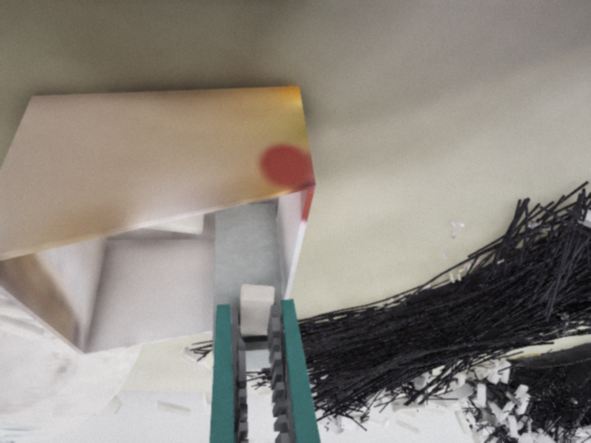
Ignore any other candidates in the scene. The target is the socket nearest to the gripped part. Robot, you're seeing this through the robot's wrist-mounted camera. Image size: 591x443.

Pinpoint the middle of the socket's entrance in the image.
x=254, y=332
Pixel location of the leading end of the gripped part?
x=255, y=327
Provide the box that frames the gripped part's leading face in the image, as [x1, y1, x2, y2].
[240, 319, 269, 335]
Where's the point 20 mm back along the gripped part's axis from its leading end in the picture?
x=256, y=307
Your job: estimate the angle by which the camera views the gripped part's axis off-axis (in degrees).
19
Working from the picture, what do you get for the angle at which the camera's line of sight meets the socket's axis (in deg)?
18
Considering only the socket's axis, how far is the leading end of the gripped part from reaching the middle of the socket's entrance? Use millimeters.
0.7 mm
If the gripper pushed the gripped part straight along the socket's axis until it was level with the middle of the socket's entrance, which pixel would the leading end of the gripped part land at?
x=255, y=328
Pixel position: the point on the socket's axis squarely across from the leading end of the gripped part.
x=254, y=331
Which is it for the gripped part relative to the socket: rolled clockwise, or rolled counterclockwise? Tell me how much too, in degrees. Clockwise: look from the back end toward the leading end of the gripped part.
7° clockwise
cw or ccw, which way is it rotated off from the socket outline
cw
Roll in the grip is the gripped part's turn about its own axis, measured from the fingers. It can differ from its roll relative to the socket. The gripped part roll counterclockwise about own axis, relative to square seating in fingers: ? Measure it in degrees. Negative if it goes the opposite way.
-8
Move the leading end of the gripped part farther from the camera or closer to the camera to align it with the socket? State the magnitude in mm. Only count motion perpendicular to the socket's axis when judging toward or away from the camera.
1.6 mm closer
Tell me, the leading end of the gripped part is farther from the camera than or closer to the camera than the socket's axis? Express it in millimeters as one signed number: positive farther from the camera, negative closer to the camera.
1.6
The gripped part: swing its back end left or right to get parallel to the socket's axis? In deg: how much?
1° left
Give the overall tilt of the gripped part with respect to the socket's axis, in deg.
1
